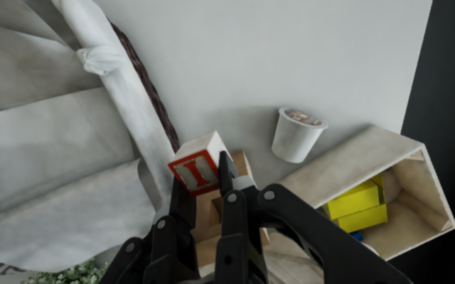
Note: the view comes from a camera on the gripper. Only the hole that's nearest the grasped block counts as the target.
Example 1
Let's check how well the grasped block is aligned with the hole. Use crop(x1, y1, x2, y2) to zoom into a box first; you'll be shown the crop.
crop(150, 120, 290, 260)
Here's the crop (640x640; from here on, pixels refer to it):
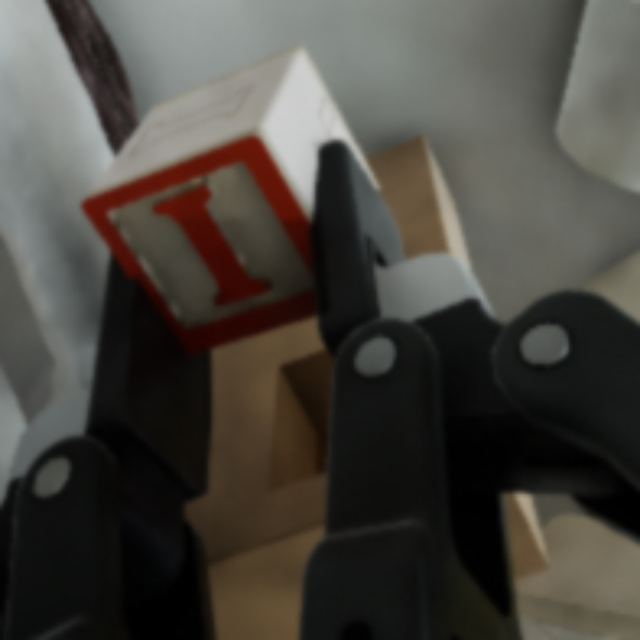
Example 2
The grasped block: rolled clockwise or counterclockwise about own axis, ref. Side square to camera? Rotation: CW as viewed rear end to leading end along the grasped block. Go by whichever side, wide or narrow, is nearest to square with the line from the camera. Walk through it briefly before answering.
Across its leading end, its midline runs from (211, 294) to (370, 241)
Square to the camera, that would run from (208, 319) to (365, 220)
So it's rolled about 29° clockwise
Answer: Clockwise
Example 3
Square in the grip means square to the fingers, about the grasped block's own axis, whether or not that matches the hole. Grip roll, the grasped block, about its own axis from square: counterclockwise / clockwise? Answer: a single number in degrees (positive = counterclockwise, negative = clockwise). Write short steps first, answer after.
Across its leading end, its midline runs from (211, 294) to (370, 241)
Square in the fingers, that would run from (208, 302) to (371, 233)
So it's rolled about 9° clockwise
Answer: -9
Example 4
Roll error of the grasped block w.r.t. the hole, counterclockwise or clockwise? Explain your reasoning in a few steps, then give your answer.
Across its leading end, its midline runs from (211, 294) to (370, 241)
Matched to the hole, that would run from (208, 304) to (371, 232)
So it's rolled about 10° clockwise
Answer: Clockwise
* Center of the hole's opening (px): (353, 394)
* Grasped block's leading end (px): (288, 268)
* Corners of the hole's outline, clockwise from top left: (278, 366), (426, 311), (445, 429), (267, 492)
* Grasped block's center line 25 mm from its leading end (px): (211, 141)
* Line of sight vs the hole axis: 54 degrees
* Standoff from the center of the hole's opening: 26.9 mm
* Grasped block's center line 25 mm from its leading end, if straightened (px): (219, 138)
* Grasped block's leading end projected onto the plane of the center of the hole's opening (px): (354, 393)
